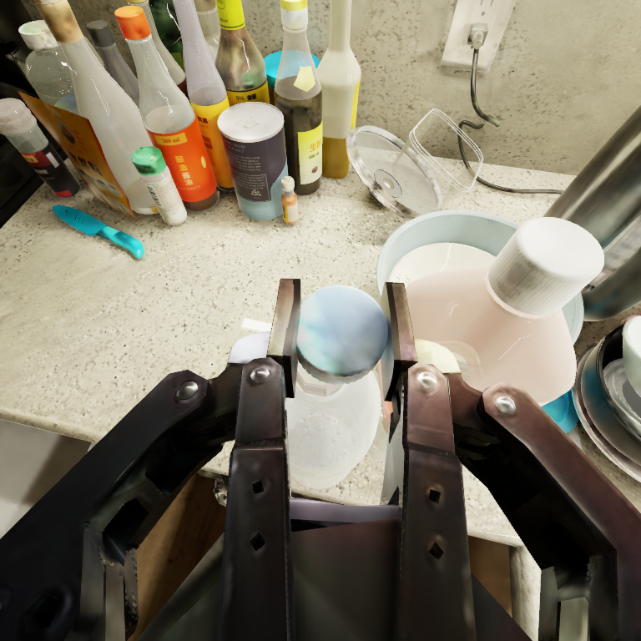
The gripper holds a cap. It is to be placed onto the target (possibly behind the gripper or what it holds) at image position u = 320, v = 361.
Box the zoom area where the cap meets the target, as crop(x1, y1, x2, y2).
crop(240, 250, 410, 420)
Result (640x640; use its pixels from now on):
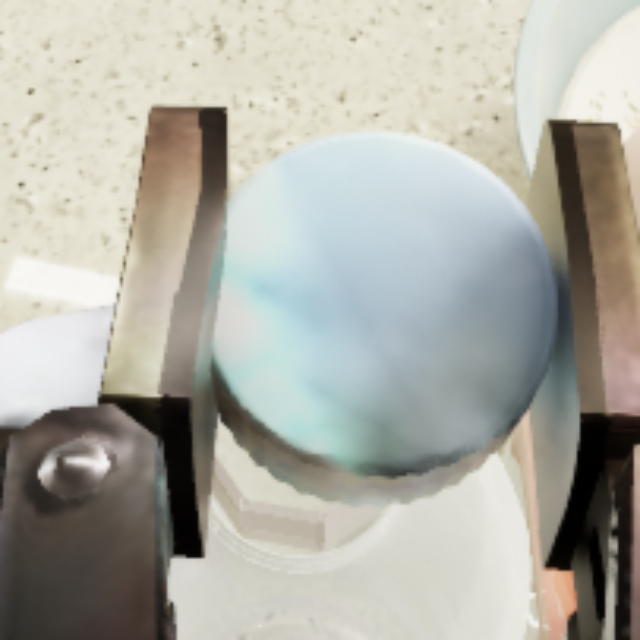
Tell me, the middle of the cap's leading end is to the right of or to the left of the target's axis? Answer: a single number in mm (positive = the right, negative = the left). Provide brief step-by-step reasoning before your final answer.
Bottom at [367, 341], target at [300, 420]
Gap along the axis ≈ 36.0 mm
Pushed straight on, it lands at [352, 472]
Its miss has a component of 54.9 px to the right
Scale that way ≈ 8.14 px/mm
Offset = 54.9 / 8.14 = 6.7 mm
So: 6.7
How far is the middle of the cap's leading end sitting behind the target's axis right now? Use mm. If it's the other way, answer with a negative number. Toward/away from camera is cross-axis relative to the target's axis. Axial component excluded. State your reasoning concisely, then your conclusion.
Bottom at [367, 341], target at [300, 420]
Gap along the axis ≈ 36.0 mm
Pushed straight on, it lands at [352, 472]
Its miss has a component of 48.2 px toward the viewer
Scale that way ≈ 7.64 px/mm
Offset = 48.2 / 7.64 = 6.3 mm
So: -6.3
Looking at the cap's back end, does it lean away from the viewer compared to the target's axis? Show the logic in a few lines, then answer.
If it were straight, the cap would be seen about 26° from end-on
It's seen about 17° from end-on
Its back end leans 26 - 17 = 9° toward the viewer, so its bottom points away from the viewer
So: No
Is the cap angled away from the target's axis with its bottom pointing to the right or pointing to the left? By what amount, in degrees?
Left, 1 degree
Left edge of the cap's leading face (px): [200, 330]
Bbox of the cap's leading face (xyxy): [201, 188, 535, 508]
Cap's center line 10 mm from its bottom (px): [373, 308]
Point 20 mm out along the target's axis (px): [301, 350]
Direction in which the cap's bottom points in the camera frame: [-0.01, 0.35, 0.94]
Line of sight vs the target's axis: 23 degrees
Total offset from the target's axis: 9.2 mm
